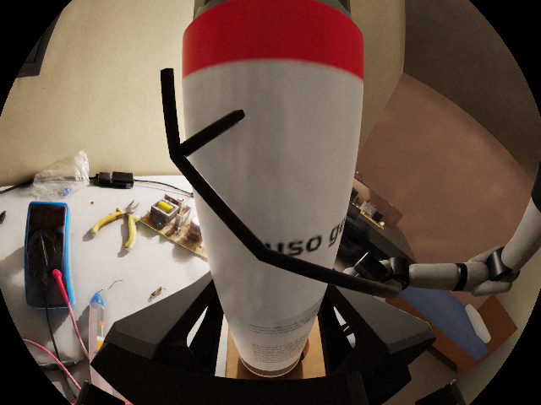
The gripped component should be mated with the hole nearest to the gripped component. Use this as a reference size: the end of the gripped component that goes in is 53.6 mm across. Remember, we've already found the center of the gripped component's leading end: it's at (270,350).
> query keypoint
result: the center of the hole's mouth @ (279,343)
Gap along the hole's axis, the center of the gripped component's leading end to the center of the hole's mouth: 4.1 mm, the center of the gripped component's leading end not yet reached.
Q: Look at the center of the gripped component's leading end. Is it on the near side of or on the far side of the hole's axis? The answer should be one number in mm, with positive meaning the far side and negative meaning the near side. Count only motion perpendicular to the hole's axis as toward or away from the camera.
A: -11.0
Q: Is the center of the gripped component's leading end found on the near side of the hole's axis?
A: yes
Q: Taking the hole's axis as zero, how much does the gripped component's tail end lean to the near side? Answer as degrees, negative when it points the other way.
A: 9
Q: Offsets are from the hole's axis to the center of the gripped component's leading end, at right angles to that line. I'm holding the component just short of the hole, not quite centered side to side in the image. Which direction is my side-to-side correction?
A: Rightward.
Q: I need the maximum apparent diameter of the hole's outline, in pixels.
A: 60 px
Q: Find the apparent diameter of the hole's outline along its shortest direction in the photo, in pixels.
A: 47 px
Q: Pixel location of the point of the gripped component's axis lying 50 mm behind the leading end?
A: (270,327)
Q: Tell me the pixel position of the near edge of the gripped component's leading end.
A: (267,377)
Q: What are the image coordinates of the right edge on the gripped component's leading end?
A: (300,351)
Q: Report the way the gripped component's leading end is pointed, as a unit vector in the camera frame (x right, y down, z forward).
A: [-0.01, 0.89, 0.46]
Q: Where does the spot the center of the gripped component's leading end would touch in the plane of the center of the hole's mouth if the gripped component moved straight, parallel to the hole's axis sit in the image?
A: (270,352)
